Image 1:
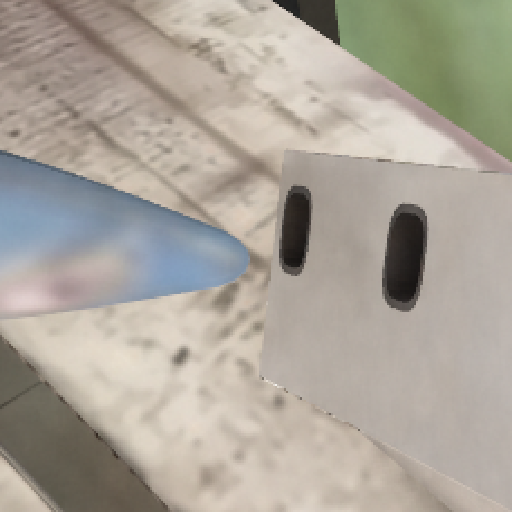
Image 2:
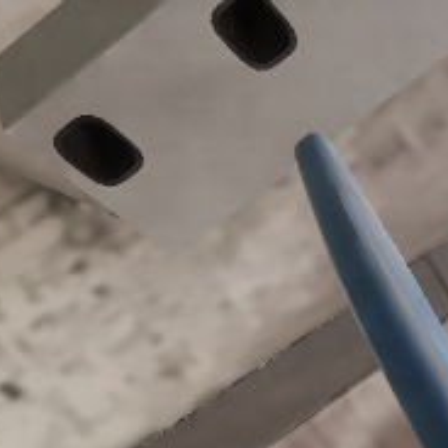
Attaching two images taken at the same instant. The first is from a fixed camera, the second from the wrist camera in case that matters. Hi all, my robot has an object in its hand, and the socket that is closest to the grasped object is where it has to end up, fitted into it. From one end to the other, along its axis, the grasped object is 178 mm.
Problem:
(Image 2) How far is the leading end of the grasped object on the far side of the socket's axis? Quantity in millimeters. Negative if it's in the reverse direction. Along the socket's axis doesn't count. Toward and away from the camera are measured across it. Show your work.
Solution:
Image 2: leading end at [308, 139], socket at [255, 30]
Image 1: leading end at [247, 260], socket at [404, 257]
Let g be the gap along the axis, d the offset away from image 2's camera, and s the offset to the right in image 2
s ≈ 0.2 mm
In image 2 it looks 17.6 mm out along the axis: 0.65 g + 0.76 d = 17.6
In image 1 it looks 1.6 mm across the axis (down is positive): 0.94 d + 0.35 s = 1.6
Solving: g = 25.2 mm, d = 1.6 mm
Answer: +1.6
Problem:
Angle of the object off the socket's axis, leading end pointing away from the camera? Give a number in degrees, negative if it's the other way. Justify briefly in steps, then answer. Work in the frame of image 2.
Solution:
Leading end at [308, 139]
50 mm back along its center line: [425, 373]
If it were straight, that would be at [427, 386]
The difference has a component of 12.0 px towards the camera
At about 4.15 px/mm, that's 12.0 / 4.15 = 2.9 mm
Its rear end leans asin(2.9 / 50) = 3° that way, so its leading end points away from the camera
Answer: +3
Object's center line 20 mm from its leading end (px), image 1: [75, 244]
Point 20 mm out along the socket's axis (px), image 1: [287, 250]
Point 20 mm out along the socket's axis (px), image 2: [293, 110]
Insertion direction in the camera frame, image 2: [-0.35, -0.78, 0.52]
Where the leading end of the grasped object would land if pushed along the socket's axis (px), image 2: [259, 37]
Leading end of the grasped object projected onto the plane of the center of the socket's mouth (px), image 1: [402, 267]
